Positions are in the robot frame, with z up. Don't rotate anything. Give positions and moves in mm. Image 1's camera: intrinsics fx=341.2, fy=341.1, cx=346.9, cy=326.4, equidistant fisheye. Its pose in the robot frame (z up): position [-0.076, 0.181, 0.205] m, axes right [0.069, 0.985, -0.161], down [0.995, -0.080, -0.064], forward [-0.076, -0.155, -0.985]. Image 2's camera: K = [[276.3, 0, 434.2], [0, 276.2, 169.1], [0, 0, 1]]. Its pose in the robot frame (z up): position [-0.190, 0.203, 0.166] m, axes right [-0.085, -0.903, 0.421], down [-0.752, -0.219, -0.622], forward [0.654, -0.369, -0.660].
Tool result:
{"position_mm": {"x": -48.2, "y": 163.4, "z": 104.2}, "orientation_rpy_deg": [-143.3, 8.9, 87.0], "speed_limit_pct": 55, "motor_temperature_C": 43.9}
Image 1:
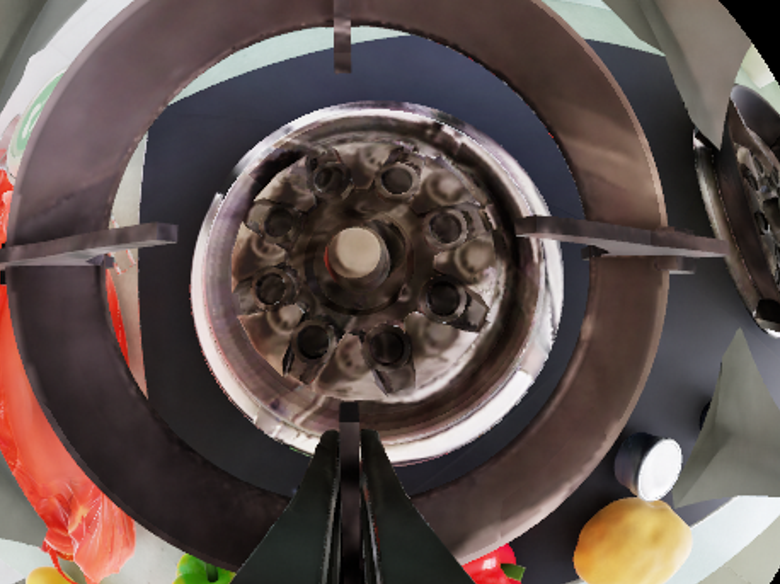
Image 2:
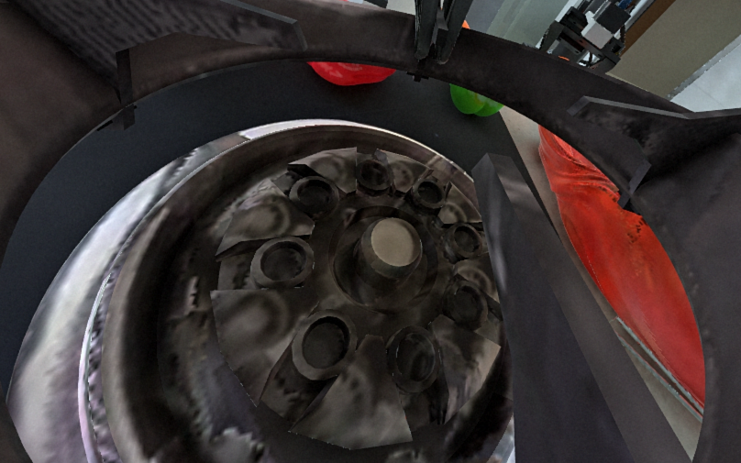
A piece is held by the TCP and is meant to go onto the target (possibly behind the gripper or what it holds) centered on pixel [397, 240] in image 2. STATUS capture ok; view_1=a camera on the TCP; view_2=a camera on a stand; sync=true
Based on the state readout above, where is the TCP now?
{"x": -48.2, "y": 163.4, "z": 104.2}

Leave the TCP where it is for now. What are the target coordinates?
{"x": -48.2, "y": 163.4, "z": 104.2}

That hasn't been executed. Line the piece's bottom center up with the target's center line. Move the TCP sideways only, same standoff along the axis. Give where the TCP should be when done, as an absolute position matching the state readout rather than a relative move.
{"x": -57.4, "y": 161.1, "z": 104.2}

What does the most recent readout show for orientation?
[-143.3, 8.9, 87.0]
